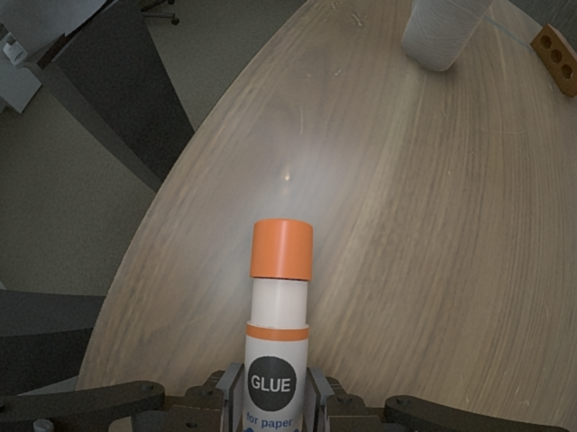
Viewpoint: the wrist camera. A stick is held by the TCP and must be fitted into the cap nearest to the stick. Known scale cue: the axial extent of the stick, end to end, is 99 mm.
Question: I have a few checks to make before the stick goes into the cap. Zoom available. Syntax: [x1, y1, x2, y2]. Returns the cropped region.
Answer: [130, 182, 380, 432]
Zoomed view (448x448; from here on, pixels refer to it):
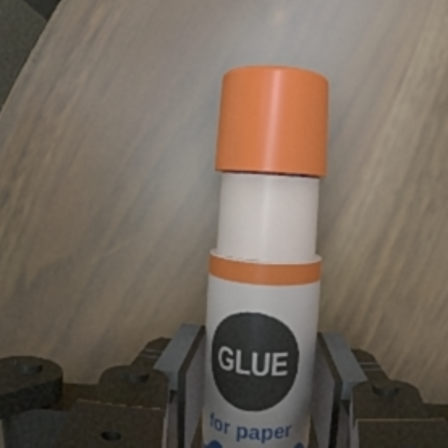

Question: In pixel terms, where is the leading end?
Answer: (270, 176)

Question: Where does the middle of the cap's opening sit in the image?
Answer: (270, 174)

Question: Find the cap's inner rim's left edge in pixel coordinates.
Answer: (219, 171)

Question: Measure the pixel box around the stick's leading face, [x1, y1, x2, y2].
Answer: [221, 172, 319, 179]

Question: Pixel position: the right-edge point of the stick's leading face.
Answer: (319, 179)

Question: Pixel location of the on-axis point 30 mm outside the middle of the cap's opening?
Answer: (264, 291)

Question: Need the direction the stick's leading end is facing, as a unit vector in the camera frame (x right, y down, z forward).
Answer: [0.06, -0.96, 0.27]

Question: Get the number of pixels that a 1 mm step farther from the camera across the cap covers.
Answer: 0.1

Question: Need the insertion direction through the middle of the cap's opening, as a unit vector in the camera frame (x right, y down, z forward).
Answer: [0.05, -0.96, 0.27]

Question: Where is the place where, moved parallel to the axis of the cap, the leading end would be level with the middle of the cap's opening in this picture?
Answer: (270, 174)

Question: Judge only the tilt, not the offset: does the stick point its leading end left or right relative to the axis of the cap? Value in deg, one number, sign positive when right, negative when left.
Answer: 0

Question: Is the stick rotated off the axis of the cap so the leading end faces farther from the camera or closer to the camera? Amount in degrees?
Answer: 0 deg

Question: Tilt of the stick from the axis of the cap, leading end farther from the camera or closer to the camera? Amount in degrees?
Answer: 0 deg
